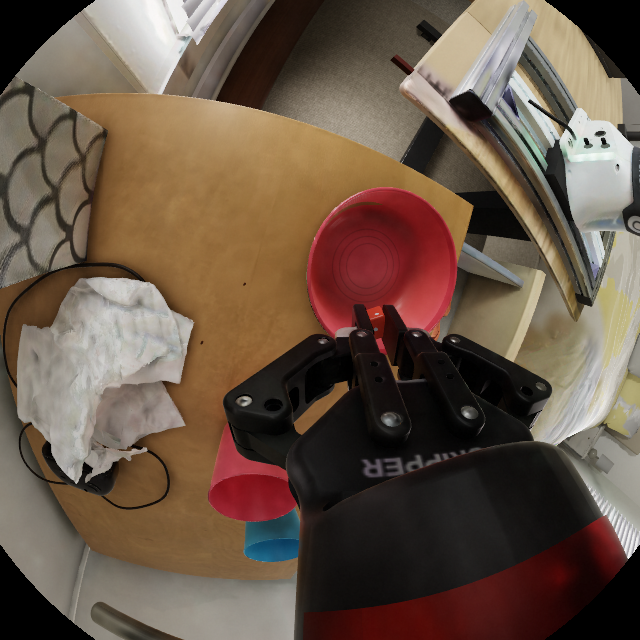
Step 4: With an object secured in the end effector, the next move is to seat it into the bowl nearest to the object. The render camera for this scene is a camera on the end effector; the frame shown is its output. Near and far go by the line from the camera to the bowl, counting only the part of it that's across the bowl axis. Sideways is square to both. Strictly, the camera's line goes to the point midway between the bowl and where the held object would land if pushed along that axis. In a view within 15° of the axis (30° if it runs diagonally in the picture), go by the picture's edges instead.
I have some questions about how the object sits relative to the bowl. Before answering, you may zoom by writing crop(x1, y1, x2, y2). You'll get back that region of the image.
crop(190, 150, 550, 510)
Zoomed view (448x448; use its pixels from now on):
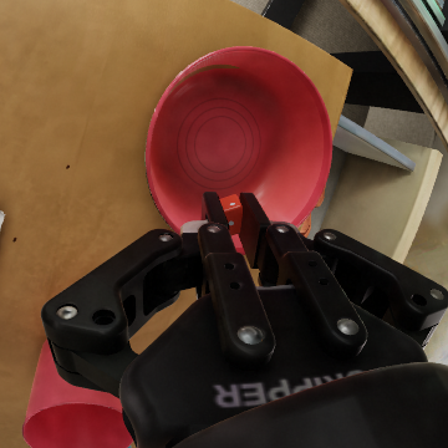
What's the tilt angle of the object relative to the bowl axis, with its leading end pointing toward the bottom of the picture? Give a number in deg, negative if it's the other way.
-12
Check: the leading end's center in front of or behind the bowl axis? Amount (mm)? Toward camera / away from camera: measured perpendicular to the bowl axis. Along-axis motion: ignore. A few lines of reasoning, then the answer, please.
Leading end at x=226, y=209, bowl at x=252, y=155
Gap along the axis ≈ 11.1 mm
Pushed straight in, it lands at x=218, y=203
Its miss has a component of 7.4 px toward the viewer
Scale that way ≈ 1.57 px/mm
Offset = 7.4 / 1.57 = 4.7 mm
Final answer: In front, 4.7 mm
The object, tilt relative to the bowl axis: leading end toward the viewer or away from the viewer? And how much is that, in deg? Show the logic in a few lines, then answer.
Leading end at x=226, y=209
10 mm back along its center line: x=229, y=218
If it were straight, that would be at x=234, y=216
The difference has a component of 2.8 px toward the viewer
At about 1.69 px/mm, that's 2.8 / 1.69 = 1.7 mm
Its tail end leans asin(1.7 / 10) = 10° that way, so its leading end points away from the viewer
Final answer: Away, 10 degrees
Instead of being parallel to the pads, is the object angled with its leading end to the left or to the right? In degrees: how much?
0 degrees
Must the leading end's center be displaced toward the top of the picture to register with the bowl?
Yes
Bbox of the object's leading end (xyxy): [208, 192, 243, 226]
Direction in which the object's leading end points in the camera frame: [0.01, -0.43, 0.90]
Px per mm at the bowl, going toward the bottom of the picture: 1.8
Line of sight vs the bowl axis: 30 degrees
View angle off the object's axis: 27 degrees
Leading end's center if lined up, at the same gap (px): x=262, y=159
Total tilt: 16 degrees
